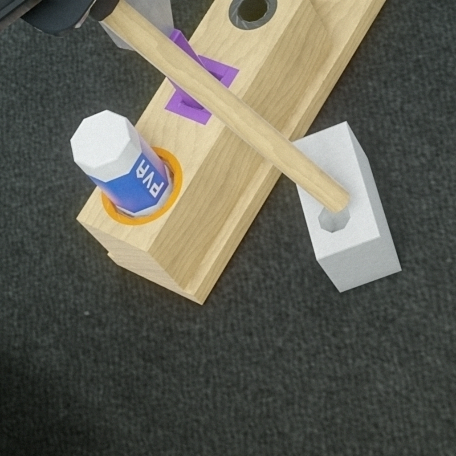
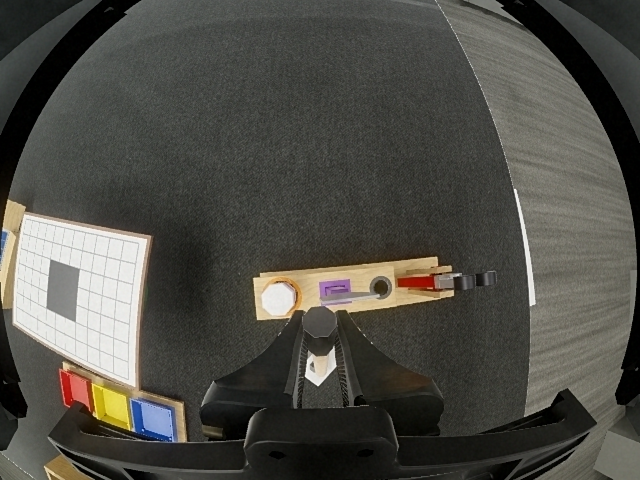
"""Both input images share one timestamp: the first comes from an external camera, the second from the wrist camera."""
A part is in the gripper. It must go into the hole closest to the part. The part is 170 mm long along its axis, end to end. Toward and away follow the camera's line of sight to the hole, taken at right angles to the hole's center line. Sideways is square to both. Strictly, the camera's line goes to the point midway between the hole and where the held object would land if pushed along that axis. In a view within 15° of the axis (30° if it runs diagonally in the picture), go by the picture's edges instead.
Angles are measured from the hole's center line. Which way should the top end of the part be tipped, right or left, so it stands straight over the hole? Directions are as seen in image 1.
It should be tipped right.
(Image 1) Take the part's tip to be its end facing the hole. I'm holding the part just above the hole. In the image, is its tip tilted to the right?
Yes
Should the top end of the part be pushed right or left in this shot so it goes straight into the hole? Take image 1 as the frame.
Right.
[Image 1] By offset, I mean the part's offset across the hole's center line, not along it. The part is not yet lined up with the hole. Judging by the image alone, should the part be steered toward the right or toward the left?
Toward the left
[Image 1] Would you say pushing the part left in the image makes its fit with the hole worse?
No
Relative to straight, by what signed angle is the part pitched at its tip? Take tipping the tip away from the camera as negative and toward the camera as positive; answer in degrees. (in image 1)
+22.5°
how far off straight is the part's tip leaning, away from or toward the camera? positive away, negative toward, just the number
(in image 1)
-22.5°
